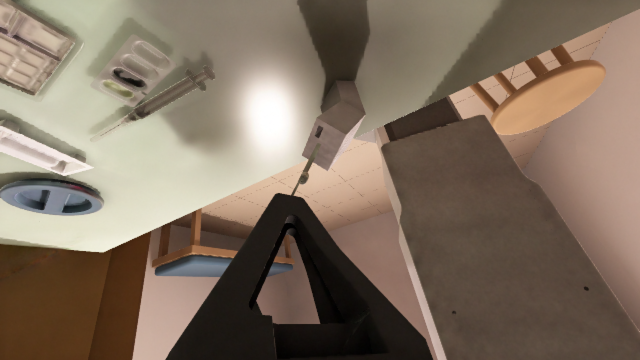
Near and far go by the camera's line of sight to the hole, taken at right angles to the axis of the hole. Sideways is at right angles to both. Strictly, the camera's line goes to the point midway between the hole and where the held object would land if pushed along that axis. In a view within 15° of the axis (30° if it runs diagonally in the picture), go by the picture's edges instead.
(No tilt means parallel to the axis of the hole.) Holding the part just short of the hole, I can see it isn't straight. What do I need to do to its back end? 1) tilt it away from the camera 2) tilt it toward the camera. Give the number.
1
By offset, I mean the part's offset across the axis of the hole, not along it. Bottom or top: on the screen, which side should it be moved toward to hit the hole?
top
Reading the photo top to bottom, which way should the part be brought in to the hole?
Toward the top
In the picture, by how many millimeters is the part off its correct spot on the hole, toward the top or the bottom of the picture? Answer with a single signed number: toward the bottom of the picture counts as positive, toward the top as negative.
+7.2 mm
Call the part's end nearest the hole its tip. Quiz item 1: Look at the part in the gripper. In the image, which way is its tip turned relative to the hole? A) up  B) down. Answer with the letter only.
A
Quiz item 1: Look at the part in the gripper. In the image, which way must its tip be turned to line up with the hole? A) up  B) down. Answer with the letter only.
B
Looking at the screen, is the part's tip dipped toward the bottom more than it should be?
No
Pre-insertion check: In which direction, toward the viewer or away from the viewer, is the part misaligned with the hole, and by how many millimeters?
Toward the viewer, 2.5 mm
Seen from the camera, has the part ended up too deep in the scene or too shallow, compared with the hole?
Too shallow
